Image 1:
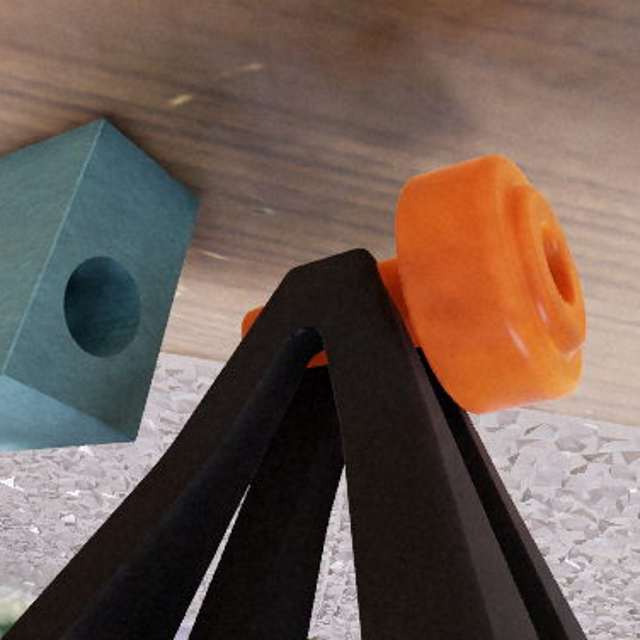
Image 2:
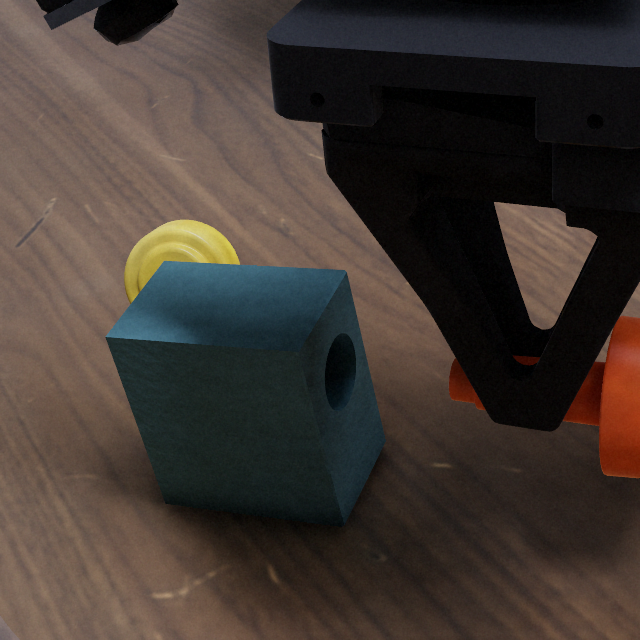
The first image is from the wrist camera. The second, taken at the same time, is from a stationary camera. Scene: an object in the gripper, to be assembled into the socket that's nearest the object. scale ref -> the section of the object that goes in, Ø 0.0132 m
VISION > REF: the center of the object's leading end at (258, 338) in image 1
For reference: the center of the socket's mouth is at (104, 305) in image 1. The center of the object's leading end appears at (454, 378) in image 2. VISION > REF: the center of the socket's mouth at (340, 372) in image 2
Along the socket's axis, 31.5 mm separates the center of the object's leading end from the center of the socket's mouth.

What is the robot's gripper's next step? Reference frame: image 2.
Tilt the object's back end 4.0° toward the viewer, pivoting on its leading end. Move the object 10.4 mm away from the viewer. Then slide it straight in.
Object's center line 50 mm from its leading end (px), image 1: (557, 263)
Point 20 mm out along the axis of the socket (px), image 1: (186, 288)
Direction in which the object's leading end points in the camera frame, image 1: [-0.83, 0.32, 0.46]
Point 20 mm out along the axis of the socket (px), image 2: (420, 378)
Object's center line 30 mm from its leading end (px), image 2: (590, 392)
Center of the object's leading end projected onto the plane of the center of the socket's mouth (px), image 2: (323, 367)
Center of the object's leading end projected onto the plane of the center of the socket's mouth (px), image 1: (120, 359)
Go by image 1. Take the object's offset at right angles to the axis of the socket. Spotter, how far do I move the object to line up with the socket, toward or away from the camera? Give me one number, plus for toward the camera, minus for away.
+2.5 mm
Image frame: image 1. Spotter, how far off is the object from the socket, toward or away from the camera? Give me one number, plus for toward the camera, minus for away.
-2.5 mm
